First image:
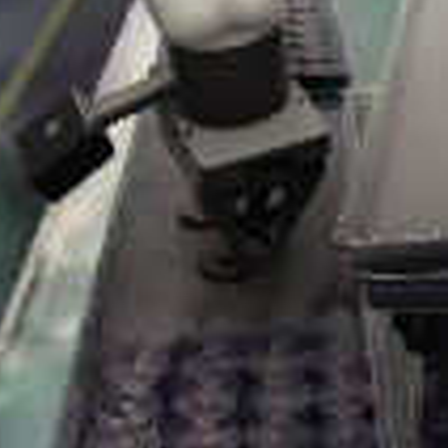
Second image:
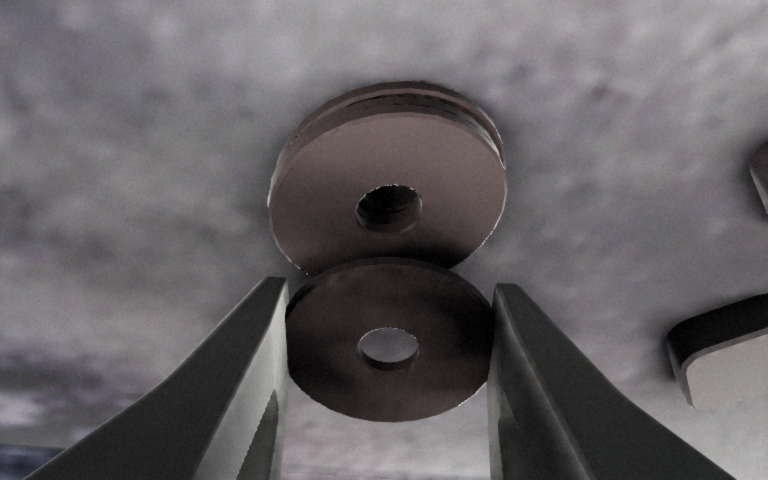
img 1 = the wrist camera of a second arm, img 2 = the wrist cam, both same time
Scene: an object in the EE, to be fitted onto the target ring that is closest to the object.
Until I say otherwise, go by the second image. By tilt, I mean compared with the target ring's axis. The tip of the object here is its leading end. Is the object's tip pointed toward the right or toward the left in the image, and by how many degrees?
Toward the right, 8°
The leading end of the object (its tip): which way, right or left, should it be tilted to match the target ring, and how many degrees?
Left, 8°
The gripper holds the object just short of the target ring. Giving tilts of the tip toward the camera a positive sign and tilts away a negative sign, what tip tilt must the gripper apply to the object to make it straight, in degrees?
+9°
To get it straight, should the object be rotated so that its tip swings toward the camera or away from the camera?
Toward the camera
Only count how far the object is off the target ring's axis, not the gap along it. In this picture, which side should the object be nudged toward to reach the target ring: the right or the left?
It should be nudged toward the right.
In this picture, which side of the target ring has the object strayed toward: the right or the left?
It has strayed toward the left.
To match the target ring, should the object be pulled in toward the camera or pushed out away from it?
Pulled in
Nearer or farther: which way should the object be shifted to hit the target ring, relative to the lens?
Nearer
